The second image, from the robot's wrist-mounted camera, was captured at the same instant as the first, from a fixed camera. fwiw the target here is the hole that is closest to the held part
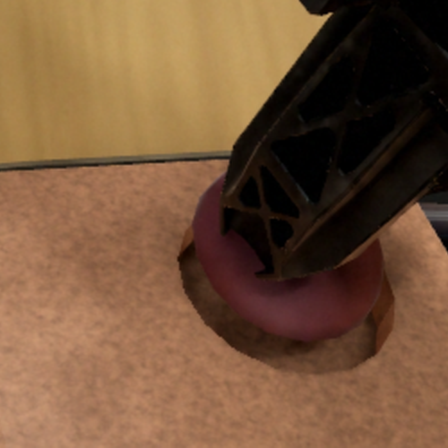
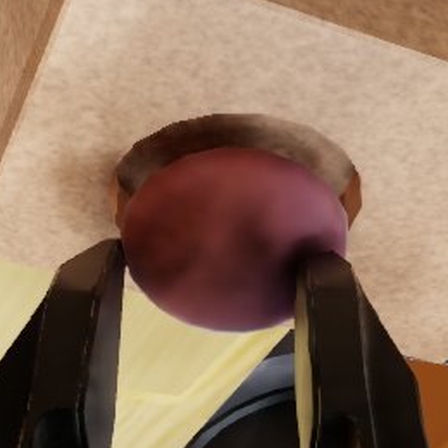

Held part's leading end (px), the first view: [282, 257]
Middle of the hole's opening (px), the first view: [288, 279]
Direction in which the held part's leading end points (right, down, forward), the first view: [-0.41, 0.58, 0.71]
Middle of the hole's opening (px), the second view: [234, 201]
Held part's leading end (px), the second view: [234, 228]
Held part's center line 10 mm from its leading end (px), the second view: [234, 268]
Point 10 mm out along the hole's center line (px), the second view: [235, 247]
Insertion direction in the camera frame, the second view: [0.01, -0.78, 0.62]
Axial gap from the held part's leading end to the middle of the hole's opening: 3.3 mm
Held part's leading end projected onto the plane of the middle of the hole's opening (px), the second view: [234, 213]
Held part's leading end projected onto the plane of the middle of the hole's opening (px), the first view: [277, 268]
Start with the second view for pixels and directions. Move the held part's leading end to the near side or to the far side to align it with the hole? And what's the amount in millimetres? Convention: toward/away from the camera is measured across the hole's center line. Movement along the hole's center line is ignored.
3.4 mm to the near side
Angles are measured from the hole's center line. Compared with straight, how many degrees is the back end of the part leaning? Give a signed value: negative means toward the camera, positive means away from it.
-9°
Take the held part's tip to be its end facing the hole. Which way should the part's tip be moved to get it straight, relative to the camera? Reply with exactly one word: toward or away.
toward
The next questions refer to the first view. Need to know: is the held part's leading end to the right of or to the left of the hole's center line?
Left
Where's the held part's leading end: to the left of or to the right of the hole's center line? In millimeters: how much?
3.0 mm left
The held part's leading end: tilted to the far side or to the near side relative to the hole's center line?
Far side
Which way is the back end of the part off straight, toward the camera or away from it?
Toward the camera, by 4°.
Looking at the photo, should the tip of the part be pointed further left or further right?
It should be pointed further right.
